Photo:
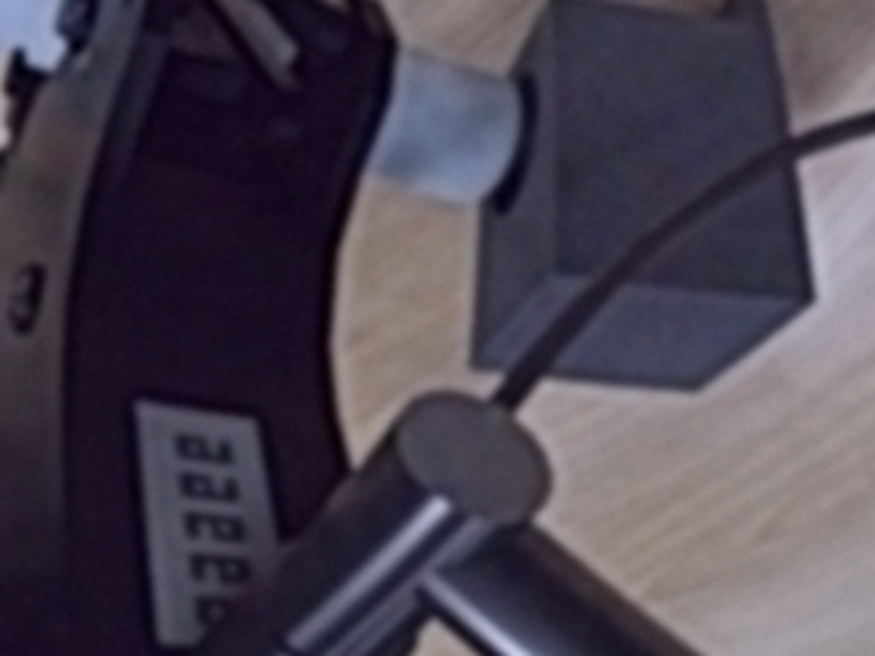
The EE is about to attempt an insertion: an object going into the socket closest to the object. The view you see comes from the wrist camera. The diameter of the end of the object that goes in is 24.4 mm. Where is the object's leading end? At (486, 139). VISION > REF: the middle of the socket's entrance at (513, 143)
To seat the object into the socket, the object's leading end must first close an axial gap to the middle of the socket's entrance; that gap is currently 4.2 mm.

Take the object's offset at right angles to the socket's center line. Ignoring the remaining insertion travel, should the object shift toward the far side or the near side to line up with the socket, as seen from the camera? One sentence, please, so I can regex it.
It should shift toward the near side.
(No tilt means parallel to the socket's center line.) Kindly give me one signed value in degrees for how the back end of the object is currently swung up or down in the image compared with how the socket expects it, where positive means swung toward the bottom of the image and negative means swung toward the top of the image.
-6°
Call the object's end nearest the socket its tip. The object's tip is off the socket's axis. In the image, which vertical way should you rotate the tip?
Up
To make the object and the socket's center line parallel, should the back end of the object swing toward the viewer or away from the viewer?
away
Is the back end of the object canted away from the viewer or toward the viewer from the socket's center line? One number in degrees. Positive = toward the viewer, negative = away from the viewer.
15
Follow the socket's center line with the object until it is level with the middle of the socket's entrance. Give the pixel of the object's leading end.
(508, 143)
